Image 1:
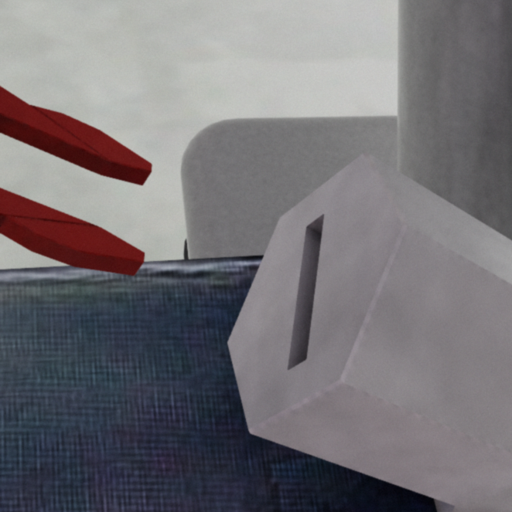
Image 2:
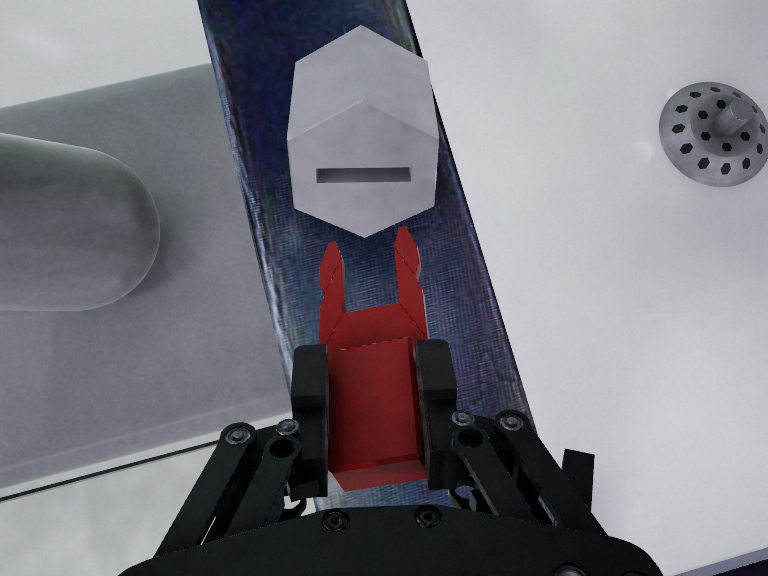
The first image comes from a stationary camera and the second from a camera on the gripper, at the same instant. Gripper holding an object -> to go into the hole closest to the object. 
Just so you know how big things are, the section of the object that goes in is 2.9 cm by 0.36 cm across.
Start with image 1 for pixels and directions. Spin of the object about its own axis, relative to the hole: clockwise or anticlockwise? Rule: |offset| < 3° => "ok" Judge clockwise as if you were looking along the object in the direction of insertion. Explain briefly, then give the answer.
Across its leading end, its midline runs from (139, 225) to (148, 210)
Matched to the hole, that would run from (139, 223) to (148, 212)
So it's rolled about 15° anticlockwise
Answer: anticlockwise

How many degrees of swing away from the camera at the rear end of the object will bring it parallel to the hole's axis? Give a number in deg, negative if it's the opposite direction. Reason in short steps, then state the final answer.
Leading end at (143, 217)
10 mm back along its center line: (81, 192)
If it were straight, that would be at (83, 189)
The difference has a component of 0.7 px further from the camera
At about 1.58 px/mm, that's 0.7 / 1.58 = 0.4 mm
Its rear end leans asin(0.4 / 10) = 2° that way, so its leading end points nearer to the camera
Answer: -2

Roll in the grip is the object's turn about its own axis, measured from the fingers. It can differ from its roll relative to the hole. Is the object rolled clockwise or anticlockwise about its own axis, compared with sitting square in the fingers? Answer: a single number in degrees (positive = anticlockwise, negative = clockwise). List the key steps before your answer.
Across its leading end, its midline runs from (139, 225) to (148, 210)
Square in the fingers, that would run from (139, 223) to (148, 212)
So it's rolled about 15° anticlockwise
Answer: 15

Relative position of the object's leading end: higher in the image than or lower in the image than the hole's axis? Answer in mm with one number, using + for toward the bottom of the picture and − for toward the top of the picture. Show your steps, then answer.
Leading end at (143, 217), hole at (306, 289)
Gap along the axis ≈ 31.0 mm
Pushed straight in, it lands at (305, 294)
Its miss has a component of 4.7 px toward the bottom of the picture
Scale that way ≈ 5.56 px/mm
Offset = 4.7 / 5.56 = 0.8 mm
Answer: 0.8

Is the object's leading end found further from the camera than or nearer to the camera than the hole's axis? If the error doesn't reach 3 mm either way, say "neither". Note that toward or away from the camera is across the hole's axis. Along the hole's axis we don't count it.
neither

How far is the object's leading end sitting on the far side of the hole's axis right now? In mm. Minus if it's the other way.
-0.4

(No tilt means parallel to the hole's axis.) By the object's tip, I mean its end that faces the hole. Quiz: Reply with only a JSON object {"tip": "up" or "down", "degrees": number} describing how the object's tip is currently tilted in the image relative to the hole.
{"tip": "up", "degrees": 3}
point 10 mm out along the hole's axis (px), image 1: (258, 266)
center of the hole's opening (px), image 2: (363, 175)
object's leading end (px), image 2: (368, 238)
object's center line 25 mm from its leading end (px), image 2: (371, 303)
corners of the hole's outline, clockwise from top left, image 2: (315, 168), (411, 167), (411, 181), (316, 183)
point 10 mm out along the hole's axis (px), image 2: (364, 194)
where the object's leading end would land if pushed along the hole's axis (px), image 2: (366, 175)
